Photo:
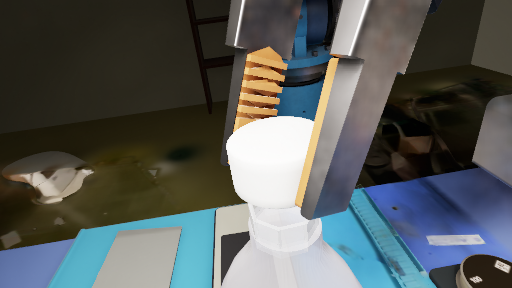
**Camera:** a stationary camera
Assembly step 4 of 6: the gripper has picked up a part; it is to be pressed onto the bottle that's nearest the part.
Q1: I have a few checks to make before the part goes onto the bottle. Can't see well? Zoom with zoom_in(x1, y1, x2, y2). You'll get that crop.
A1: zoom_in(190, 110, 350, 270)
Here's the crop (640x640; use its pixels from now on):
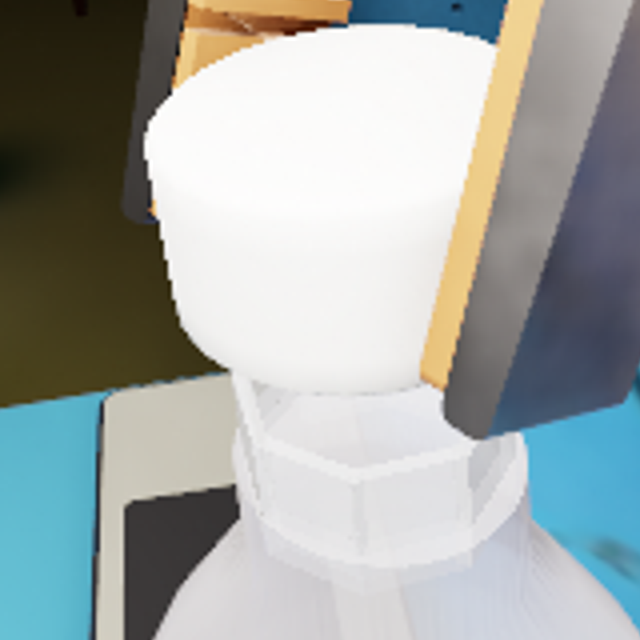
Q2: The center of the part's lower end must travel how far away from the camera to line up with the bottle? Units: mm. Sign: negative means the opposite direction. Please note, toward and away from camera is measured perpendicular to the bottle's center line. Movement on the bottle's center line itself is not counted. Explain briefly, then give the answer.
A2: Lower end at (362, 279), bottle at (370, 378)
Gap along the axis ≈ 12.4 mm
Pushed straight on, it lands at (373, 399)
Its miss has a component of 21.6 px closer to the camera
Scale that way ≈ 7.71 px/mm
Offset = 21.6 / 7.71 = 2.8 mm
=> 2.8
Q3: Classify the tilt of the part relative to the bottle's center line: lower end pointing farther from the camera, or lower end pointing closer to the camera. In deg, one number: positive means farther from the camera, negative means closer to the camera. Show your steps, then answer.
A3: If it were straight, the part would be seen about 55° from end-on
It's seen about 55° from end-on
Its back end leans 55 - 55 = 0°
=> 0
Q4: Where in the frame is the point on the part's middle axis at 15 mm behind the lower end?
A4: (344, 113)
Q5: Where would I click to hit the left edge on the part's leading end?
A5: (177, 297)
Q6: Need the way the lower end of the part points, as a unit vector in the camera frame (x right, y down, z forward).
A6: [0.13, 0.88, 0.46]
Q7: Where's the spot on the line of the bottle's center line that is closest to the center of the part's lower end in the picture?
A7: (359, 260)
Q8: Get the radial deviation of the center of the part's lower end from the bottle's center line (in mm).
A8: 2.8 mm
